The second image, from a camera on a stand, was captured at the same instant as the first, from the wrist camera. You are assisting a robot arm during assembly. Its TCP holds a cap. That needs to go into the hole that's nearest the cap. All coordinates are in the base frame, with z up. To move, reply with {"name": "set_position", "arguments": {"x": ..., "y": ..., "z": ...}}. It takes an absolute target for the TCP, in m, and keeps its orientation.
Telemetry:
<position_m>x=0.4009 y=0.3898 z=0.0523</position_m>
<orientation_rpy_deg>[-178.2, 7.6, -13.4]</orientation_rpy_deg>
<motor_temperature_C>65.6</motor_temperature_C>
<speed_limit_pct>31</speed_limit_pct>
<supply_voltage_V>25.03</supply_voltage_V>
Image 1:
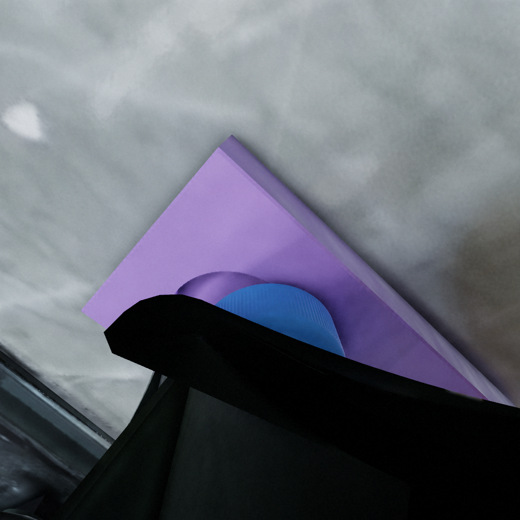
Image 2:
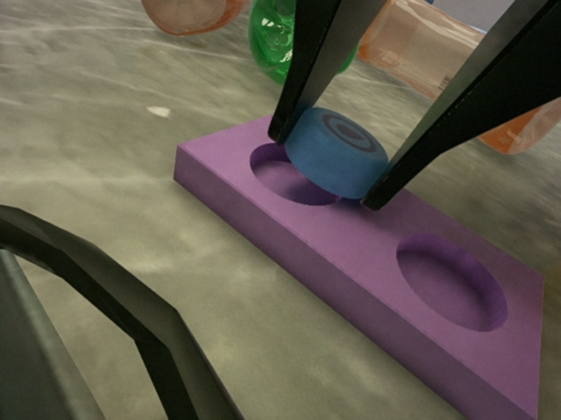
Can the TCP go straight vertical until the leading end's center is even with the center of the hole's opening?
{"name": "set_position", "arguments": {"x": 0.4009, "y": 0.3898, "z": 0.0482}}
